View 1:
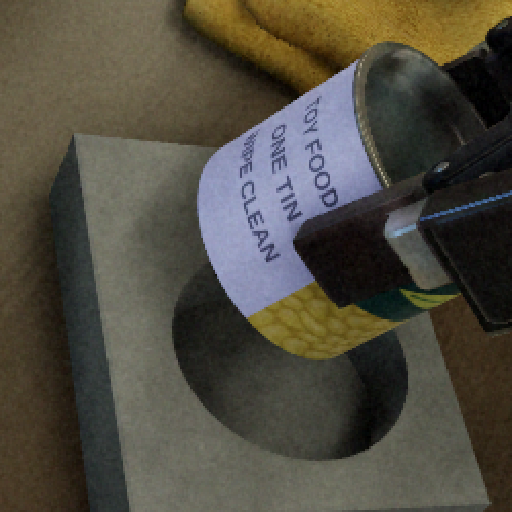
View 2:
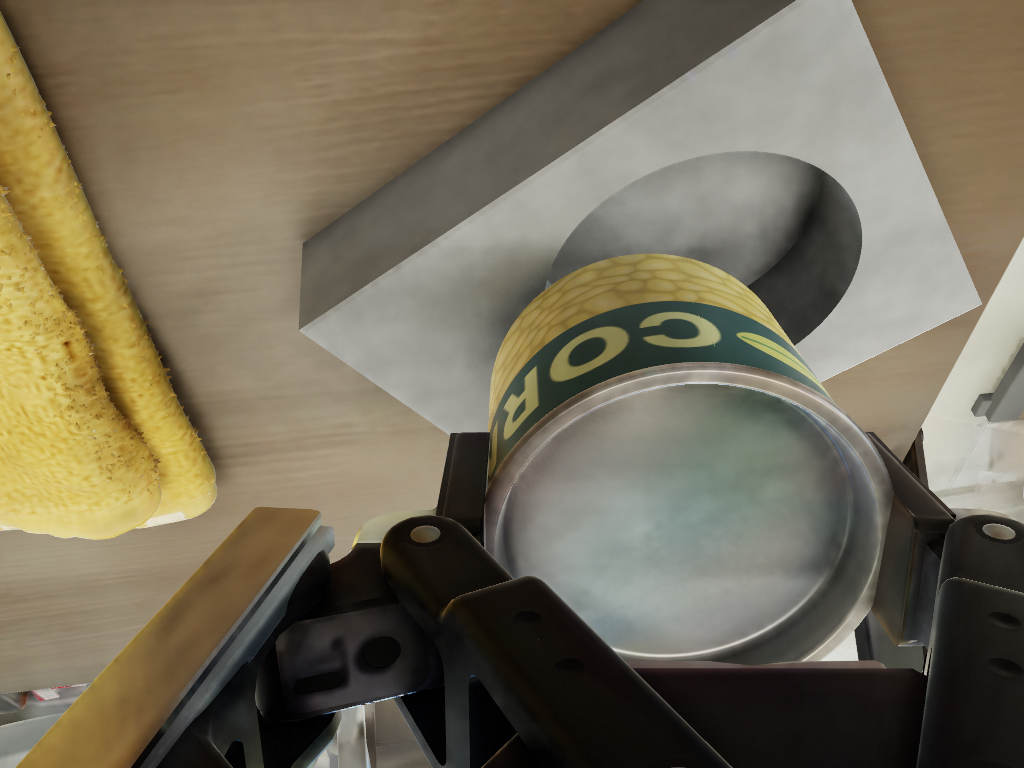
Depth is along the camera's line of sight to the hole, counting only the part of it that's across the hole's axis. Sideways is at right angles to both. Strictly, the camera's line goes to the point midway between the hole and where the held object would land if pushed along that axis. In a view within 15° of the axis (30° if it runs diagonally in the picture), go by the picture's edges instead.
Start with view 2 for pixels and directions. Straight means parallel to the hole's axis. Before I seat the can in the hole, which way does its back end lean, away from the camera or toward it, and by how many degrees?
Toward the camera, by 25 degrees.

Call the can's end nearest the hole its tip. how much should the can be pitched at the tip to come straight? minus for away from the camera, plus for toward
+25°

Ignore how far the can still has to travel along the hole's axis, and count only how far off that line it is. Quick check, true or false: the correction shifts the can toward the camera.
True

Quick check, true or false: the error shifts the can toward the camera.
False

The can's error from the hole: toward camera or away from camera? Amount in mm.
Away from camera, 10 mm.

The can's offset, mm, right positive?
-19 mm
